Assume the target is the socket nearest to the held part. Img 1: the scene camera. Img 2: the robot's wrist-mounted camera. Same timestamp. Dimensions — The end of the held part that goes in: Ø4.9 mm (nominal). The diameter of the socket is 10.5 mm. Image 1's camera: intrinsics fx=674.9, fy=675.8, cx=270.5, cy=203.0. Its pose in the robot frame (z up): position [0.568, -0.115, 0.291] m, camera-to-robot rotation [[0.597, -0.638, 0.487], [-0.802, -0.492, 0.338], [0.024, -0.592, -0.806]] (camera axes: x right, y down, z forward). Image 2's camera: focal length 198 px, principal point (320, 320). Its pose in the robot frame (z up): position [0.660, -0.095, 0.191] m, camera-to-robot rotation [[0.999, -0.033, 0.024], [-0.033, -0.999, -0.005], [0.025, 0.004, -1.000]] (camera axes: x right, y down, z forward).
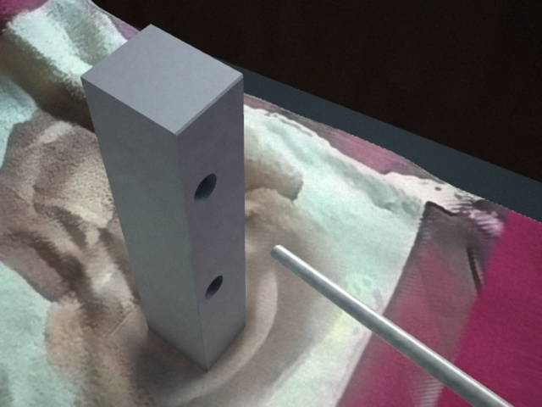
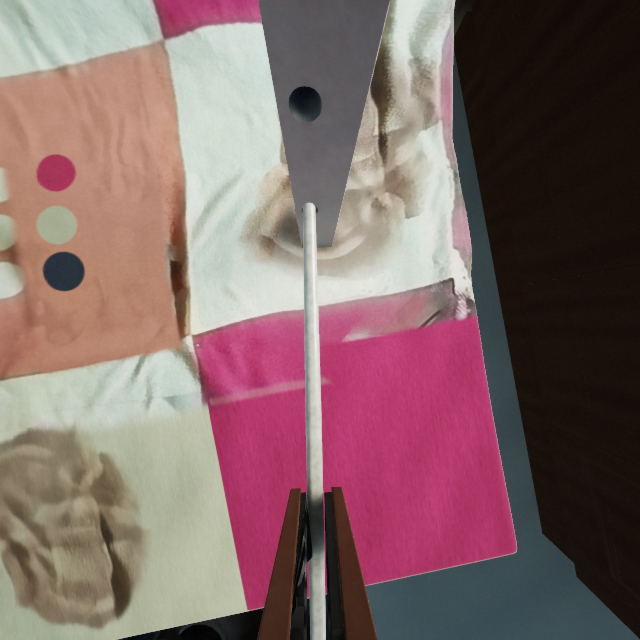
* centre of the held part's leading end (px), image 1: (273, 249)
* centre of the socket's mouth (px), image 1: (205, 189)
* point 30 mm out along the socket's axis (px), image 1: (285, 239)
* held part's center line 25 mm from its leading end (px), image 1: (341, 298)
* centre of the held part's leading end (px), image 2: (309, 205)
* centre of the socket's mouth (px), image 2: (305, 105)
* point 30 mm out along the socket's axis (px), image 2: (308, 200)
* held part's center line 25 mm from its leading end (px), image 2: (310, 274)
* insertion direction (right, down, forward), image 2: [-0.03, -1.00, 0.00]
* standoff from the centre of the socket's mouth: 26.2 mm
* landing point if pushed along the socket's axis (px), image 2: (306, 133)
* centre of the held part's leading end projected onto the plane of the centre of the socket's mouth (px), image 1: (207, 206)
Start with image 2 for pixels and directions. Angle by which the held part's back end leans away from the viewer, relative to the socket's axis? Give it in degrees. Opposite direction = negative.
5
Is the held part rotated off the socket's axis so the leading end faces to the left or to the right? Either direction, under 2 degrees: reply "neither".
neither
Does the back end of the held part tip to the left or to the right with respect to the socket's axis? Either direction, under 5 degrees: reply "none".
none
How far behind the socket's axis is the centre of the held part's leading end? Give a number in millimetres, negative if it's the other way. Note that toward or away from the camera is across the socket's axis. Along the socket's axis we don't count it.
9.2
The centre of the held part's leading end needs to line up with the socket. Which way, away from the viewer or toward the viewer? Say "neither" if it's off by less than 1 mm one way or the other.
toward
